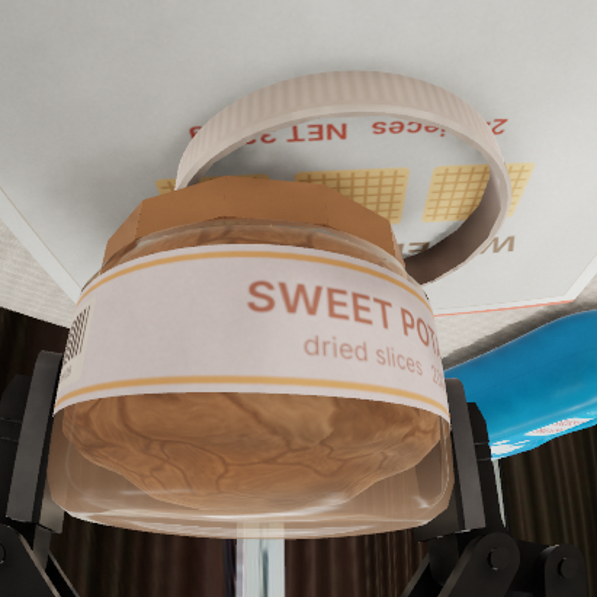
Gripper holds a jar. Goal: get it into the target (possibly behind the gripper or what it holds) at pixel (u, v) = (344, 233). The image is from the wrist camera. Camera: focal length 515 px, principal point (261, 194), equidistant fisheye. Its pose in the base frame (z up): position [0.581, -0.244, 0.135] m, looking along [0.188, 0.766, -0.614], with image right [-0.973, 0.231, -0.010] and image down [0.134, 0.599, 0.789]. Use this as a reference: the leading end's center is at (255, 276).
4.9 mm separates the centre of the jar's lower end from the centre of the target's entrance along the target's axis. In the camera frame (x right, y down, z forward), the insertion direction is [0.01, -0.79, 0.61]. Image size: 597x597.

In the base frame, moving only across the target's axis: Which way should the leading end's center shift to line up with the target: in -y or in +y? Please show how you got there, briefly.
Move right ≈ 22.6 mm, along [-0.99, 0.15, 0.00]
Move away from the camera ≈ -10.9 mm, along [0.15, 0.99, 0.00]
y: 22.6 × 0.15 + -10.9 × 0.99 = -7.4 mm
=> -y
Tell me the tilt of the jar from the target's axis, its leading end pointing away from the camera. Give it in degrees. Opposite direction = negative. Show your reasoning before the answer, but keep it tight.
If it were straight, the jar would be seen about 61° from end-on
It's seen about 59° from end-on
Its back end leans 61 - 59 = 2° toward the camera, so its leading end points away from the camera
=> +2
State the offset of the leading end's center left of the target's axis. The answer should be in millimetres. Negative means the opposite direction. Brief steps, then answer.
Leading end at (255, 276), target at (344, 233)
Gap along the axis ≈ 4.9 mm
Pushed straight in, it lands at (255, 259)
Its miss has a component of 90.3 px left
Scale that way ≈ 4.0 px/mm
Offset = 90.3 / 4.0 = 22.6 mm
=> +22.6
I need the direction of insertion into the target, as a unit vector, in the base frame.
[0.00, 0.00, -1.00]
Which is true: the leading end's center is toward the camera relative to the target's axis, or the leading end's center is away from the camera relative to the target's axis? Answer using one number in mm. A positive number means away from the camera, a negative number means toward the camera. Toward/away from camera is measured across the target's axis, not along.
+10.9
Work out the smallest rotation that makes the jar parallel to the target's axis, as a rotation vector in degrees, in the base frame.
[-2, 1, 0]
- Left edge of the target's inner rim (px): (185, 238)
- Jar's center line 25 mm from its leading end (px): (253, 367)
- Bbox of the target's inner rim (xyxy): [185, 117, 500, 302]
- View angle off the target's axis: 57°
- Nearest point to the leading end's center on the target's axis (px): (346, 250)
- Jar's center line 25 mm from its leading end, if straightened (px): (253, 369)
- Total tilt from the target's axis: 2°
